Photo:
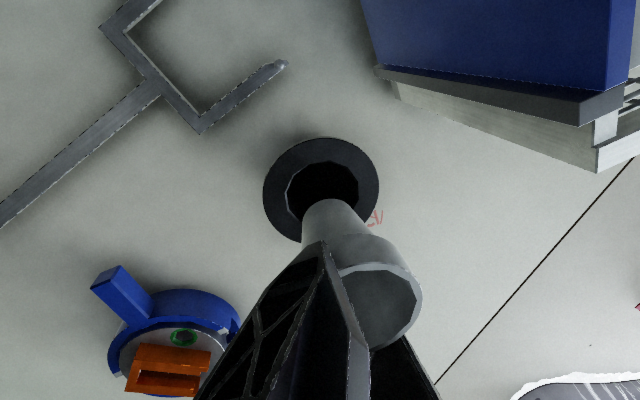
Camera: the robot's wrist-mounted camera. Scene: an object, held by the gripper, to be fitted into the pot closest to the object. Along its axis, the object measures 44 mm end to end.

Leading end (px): [328, 221]
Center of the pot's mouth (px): [322, 196]
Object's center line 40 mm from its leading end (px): [356, 302]
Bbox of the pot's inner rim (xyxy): [286, 162, 357, 227]
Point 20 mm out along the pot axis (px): [332, 220]
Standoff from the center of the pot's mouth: 16.3 mm
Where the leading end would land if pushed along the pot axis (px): [321, 202]
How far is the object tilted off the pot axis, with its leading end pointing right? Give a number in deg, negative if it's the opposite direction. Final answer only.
1
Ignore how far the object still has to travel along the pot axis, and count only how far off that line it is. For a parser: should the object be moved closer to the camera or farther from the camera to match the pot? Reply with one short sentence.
It should be moved closer to the camera.
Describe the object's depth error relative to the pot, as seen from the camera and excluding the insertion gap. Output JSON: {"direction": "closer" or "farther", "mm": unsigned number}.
{"direction": "farther", "mm": 2.4}
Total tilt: 2°
